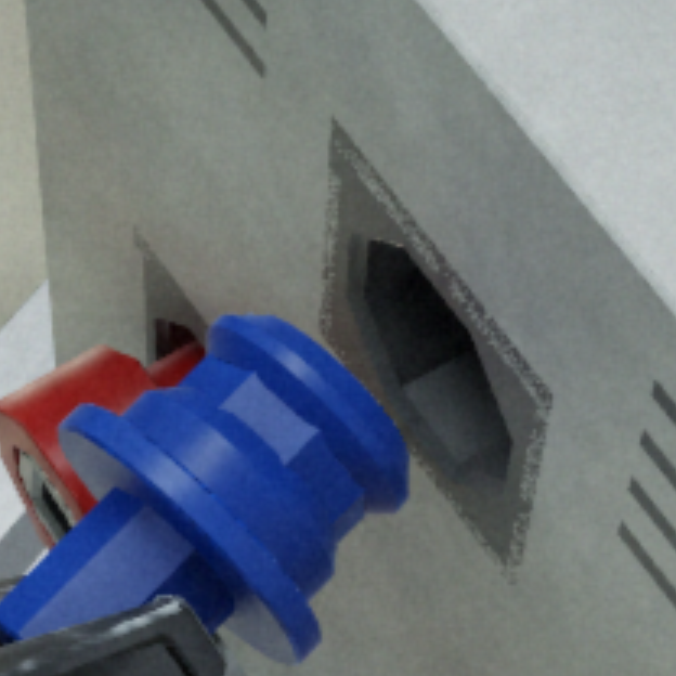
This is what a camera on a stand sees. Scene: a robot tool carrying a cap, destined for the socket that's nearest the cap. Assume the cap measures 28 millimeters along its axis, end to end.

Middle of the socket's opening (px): (428, 363)
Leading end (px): (332, 390)
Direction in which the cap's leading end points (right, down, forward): [0.69, -0.70, 0.17]
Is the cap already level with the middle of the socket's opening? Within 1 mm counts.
No
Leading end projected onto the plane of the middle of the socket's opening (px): (457, 321)
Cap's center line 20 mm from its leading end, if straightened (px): (82, 526)
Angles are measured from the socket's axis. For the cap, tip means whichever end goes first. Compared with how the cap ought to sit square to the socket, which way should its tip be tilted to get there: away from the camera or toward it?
Away from the camera
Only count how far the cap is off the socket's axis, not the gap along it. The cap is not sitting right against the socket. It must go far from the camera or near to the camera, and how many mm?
Far from the camera, by 9.2 mm.
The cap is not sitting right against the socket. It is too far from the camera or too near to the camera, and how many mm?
Too near to the camera, by 9.2 mm.
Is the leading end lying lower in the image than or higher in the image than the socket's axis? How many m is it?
Higher, 0.0016 m
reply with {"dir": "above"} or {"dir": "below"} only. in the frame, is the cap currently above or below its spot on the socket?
{"dir": "above"}
